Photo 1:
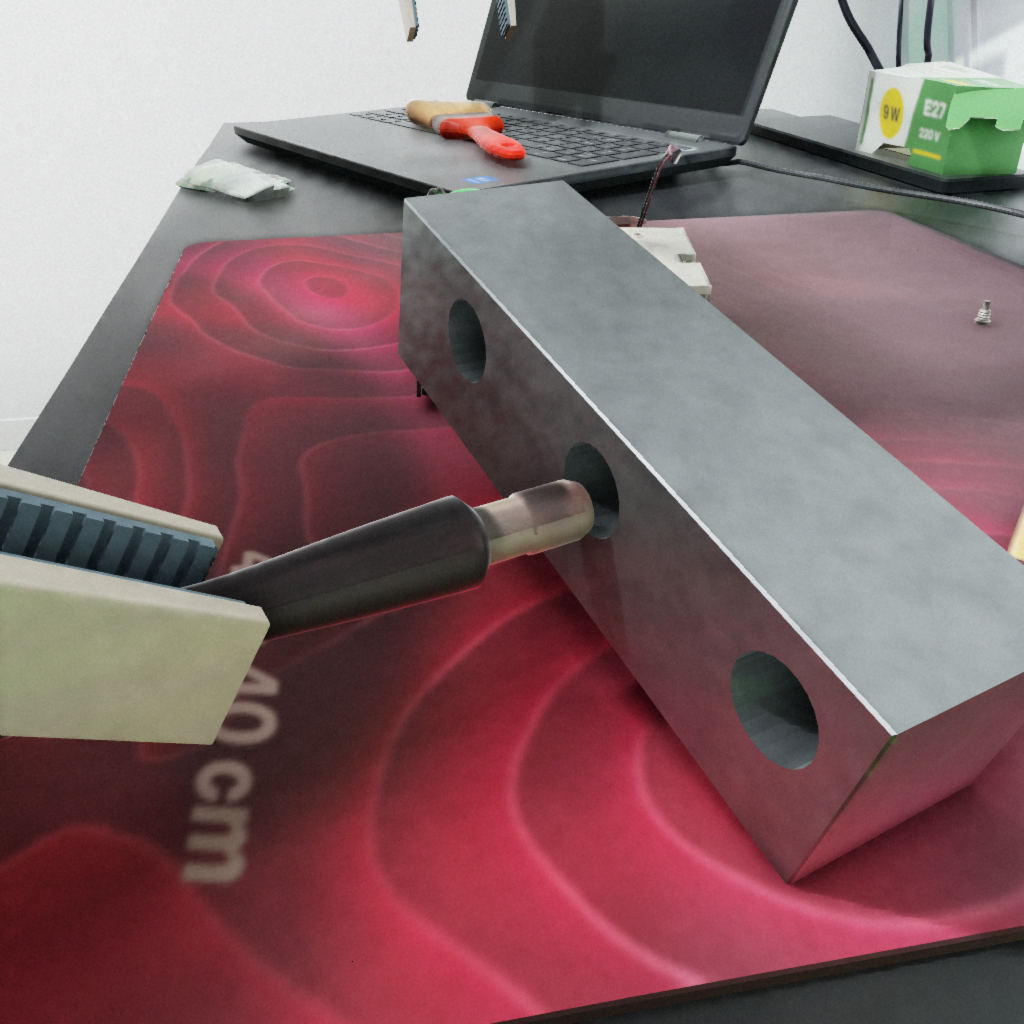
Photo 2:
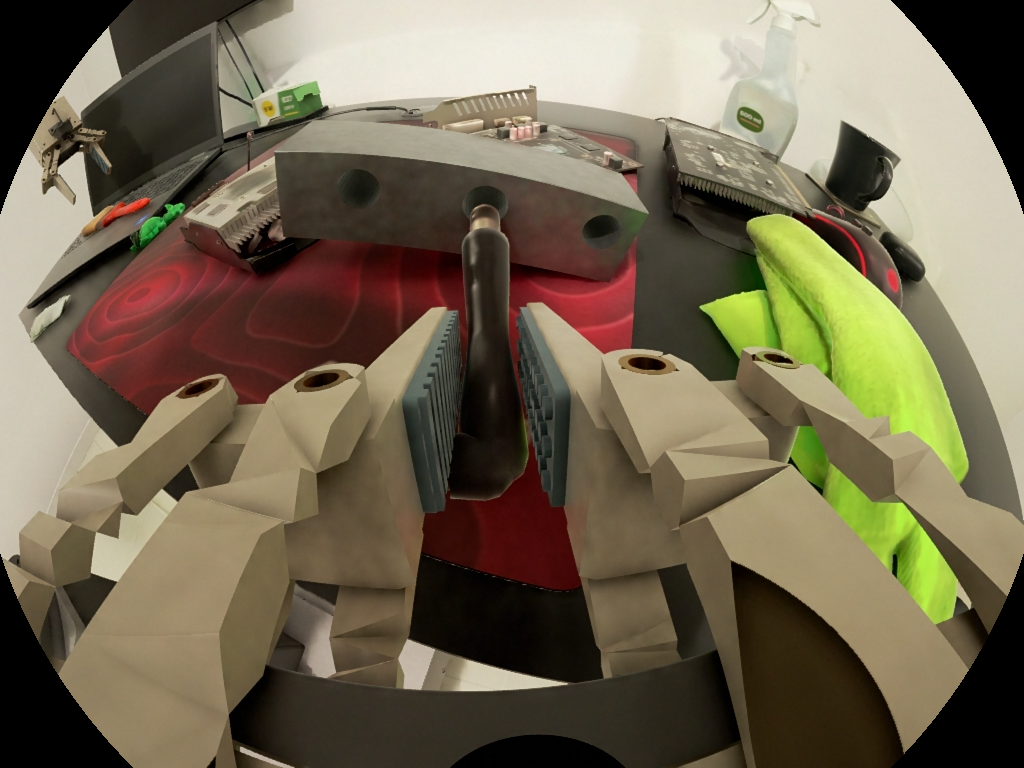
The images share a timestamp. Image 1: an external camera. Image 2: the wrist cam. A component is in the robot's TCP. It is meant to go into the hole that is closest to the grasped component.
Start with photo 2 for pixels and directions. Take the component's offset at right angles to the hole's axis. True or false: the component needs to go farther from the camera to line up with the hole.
False

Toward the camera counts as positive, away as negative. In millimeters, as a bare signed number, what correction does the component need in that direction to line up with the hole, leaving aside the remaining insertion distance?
2.9
